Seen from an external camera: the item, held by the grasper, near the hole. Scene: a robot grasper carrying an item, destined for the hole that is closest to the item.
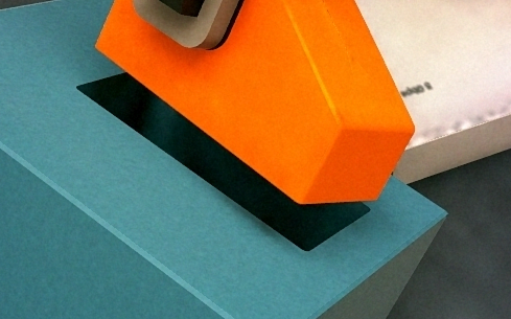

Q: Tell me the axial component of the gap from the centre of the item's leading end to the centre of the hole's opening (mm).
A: 10.1 mm
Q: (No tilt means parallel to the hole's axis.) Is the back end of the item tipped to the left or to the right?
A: right
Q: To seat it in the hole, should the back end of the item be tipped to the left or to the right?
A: left
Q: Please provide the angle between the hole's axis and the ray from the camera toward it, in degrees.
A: 63 degrees
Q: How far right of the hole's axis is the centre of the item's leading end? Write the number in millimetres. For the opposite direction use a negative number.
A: -0.7
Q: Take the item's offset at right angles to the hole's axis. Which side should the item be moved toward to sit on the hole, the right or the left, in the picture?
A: right
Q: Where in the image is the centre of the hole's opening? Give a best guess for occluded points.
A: [225, 149]
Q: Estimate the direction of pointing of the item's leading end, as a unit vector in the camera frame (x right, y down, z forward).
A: [-0.43, 0.83, 0.35]
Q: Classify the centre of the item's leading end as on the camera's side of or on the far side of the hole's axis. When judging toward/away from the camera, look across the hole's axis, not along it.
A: camera's side
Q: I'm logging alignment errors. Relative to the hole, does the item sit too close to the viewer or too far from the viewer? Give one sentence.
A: It sits too close to the viewer.
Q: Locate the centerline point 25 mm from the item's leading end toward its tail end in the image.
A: [284, 20]
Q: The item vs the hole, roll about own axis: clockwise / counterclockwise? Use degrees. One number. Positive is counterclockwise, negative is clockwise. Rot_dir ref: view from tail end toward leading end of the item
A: -11
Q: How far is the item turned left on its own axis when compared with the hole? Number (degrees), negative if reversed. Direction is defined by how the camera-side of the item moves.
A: 11
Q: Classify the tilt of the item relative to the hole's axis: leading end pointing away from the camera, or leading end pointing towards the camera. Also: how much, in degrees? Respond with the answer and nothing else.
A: towards, 9 degrees
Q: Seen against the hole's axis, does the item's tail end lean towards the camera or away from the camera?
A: away
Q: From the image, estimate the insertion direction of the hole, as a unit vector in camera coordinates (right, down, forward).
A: [-0.37, 0.79, 0.49]
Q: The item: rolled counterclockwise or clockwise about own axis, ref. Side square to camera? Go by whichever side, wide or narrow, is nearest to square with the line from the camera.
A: clockwise
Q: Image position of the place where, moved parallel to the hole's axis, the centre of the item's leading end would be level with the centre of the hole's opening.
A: [216, 160]
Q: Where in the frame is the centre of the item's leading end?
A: [233, 123]
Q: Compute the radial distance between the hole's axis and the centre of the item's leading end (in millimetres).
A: 7.0 mm
